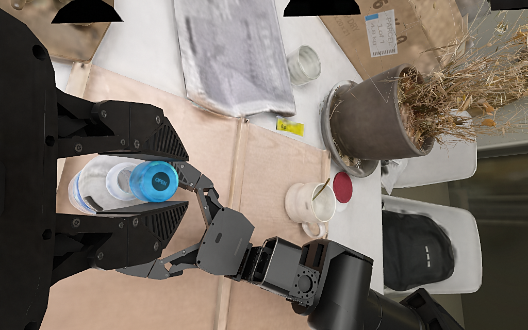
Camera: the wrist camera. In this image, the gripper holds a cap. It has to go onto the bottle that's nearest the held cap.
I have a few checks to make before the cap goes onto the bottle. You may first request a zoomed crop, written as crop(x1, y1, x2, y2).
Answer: crop(90, 140, 190, 240)
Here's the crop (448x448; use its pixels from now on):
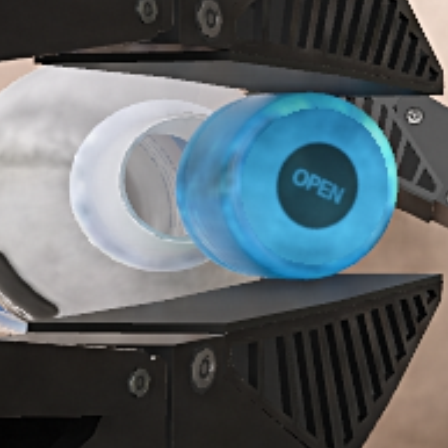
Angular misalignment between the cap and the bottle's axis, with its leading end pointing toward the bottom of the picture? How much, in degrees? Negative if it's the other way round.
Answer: -4
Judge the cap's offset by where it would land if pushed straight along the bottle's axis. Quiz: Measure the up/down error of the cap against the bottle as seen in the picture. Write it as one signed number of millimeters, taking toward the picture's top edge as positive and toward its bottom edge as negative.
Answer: -2.6 mm
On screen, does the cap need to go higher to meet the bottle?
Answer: Yes
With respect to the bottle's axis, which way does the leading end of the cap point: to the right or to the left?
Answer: Left
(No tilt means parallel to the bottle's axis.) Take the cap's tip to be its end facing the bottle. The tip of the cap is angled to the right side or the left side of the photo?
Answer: It is angled to the left side.
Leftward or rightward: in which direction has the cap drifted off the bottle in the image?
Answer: Rightward
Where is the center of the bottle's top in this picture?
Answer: (189, 179)
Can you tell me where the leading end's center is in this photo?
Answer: (267, 185)
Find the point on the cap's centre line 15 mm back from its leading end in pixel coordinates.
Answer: (312, 185)
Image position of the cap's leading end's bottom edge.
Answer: (259, 276)
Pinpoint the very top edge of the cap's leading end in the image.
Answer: (276, 95)
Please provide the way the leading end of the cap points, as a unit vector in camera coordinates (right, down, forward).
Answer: [-0.76, 0.03, 0.65]
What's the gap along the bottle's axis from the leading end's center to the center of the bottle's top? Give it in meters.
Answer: Hard to tell from nearly end-on: probably 0.0110 to 0.0360 m. A side view would settle it.
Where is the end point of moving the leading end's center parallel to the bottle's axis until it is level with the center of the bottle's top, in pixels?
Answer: (223, 194)
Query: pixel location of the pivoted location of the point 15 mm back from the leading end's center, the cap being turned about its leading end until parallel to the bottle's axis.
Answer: (296, 178)
